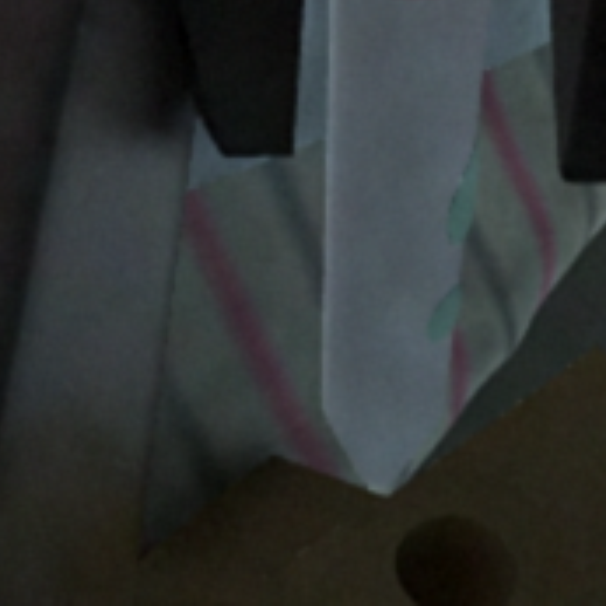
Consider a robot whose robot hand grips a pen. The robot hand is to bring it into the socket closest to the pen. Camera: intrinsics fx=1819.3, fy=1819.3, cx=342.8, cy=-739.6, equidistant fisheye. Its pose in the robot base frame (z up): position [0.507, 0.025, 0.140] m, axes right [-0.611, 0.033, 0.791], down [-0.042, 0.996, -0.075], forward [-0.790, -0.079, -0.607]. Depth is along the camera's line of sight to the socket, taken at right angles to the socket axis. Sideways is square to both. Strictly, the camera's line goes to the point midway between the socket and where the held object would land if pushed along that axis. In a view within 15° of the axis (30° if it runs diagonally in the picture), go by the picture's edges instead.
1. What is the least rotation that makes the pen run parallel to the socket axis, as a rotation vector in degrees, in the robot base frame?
[-8, -4, -3]

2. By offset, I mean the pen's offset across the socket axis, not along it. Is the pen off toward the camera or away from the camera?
toward the camera

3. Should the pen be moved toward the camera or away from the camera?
away from the camera

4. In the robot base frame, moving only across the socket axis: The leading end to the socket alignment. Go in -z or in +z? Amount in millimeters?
7.3 mm +z

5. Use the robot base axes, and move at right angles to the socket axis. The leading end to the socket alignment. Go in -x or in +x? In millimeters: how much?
10.9 mm -x

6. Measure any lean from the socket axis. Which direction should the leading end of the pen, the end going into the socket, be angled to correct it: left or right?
left

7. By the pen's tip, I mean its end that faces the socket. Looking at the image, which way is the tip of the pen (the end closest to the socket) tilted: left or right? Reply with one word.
right
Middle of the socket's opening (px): (456, 568)
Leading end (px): (377, 471)
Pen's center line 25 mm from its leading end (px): (389, 306)
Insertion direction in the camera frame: [-0.18, 0.89, 0.42]
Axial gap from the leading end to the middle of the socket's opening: 27.1 mm
